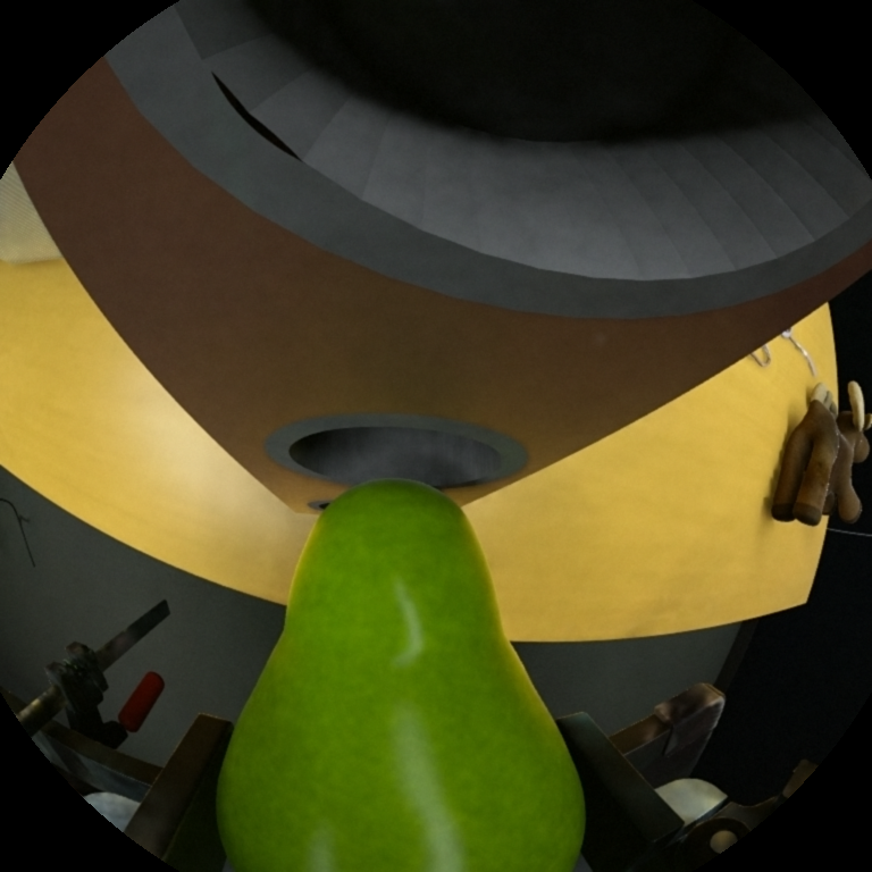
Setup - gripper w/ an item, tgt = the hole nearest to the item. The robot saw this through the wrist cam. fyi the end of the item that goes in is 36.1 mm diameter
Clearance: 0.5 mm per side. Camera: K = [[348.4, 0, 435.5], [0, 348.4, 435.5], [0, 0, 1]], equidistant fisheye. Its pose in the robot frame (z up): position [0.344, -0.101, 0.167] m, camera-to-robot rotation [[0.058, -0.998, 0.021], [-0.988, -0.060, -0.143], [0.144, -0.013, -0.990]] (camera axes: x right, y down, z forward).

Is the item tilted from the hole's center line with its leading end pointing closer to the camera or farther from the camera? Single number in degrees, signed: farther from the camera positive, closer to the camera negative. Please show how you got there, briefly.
If it were straight, the item would be seen about 78° from end-on
It's seen about 75° from end-on
Its tail end leans 78 - 75 = 3° closer to the camera, so its leading end points farther from the camera
So: 3

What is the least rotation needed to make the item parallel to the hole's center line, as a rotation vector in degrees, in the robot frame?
[0, -3, -1]

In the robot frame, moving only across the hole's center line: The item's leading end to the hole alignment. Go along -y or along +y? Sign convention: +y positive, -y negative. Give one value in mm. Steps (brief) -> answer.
Move right ≈ 0.0 mm, along [0.01, -1.00, 0.03]
Move farther from the camera ≈ -4.7 mm, along [-0.32, -0.03, -0.95]
y: 0.0 × -1.0 + -4.7 × -0.03 = 0.1 mm
So: 0.1

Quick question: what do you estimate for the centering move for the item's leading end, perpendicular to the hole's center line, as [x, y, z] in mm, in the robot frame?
[1.5, 0.2, 4.4]

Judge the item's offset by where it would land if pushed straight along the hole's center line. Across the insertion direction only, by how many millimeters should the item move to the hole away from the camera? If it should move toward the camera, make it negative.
-4.7 mm

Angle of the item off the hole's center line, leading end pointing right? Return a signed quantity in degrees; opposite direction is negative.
-1

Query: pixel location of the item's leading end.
[395, 484]

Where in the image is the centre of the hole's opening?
[395, 465]

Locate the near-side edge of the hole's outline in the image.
[397, 426]

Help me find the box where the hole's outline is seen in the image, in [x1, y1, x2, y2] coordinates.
[289, 426, 502, 486]

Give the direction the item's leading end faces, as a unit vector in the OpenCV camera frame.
[-0.01, -0.92, 0.38]

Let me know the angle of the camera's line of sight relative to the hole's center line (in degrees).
75°

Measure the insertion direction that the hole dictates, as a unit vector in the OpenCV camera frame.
[0.01, -0.94, 0.34]

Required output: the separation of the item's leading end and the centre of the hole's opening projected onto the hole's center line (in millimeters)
2.3 mm

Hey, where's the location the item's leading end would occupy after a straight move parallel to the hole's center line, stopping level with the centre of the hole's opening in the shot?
[395, 471]

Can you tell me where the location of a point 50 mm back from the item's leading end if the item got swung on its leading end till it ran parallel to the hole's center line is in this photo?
[392, 739]

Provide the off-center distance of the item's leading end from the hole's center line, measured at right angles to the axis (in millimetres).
4.7 mm
